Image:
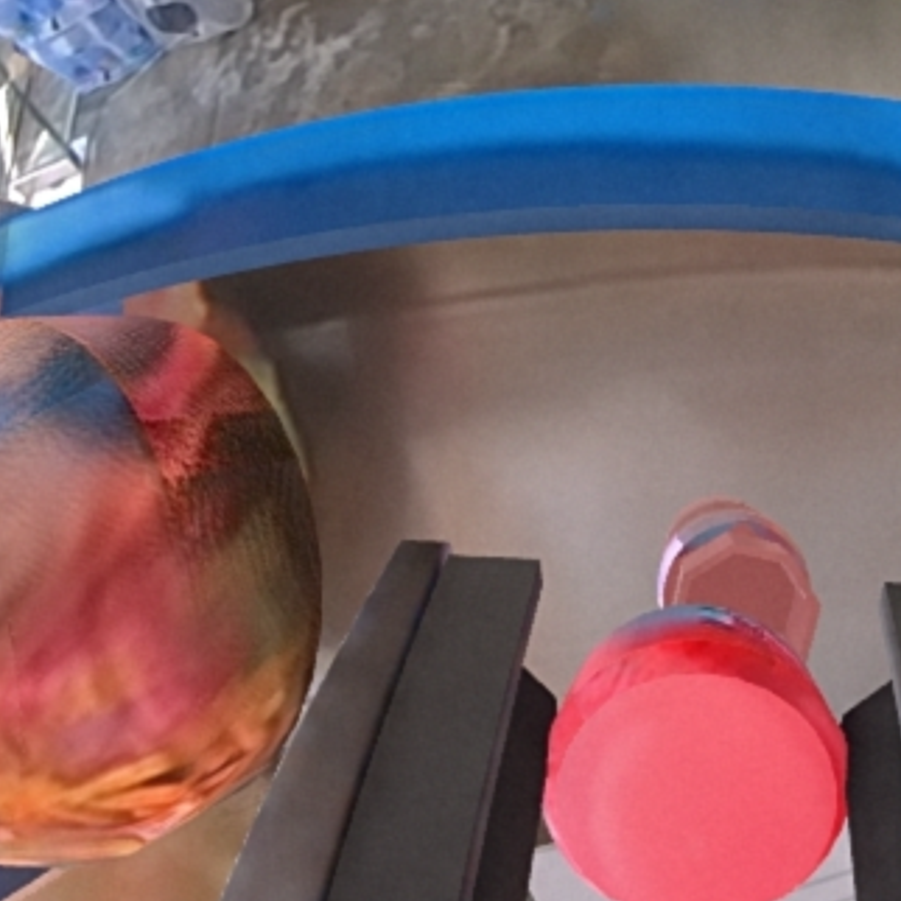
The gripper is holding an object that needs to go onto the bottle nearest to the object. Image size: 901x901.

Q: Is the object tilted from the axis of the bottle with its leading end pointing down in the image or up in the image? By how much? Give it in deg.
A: 0 deg
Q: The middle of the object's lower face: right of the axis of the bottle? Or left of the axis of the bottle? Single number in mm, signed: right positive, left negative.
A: -8.6
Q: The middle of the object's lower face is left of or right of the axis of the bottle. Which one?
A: left
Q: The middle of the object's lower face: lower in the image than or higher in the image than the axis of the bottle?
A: lower
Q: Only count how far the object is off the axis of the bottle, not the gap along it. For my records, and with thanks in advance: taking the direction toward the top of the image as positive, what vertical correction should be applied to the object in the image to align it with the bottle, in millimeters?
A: +5.3 mm
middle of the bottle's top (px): (746, 618)
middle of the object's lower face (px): (694, 730)
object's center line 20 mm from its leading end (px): (696, 812)
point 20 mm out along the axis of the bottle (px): (759, 651)
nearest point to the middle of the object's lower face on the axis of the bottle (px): (771, 684)
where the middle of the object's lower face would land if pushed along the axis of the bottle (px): (690, 652)
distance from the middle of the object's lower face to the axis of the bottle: 10.1 mm
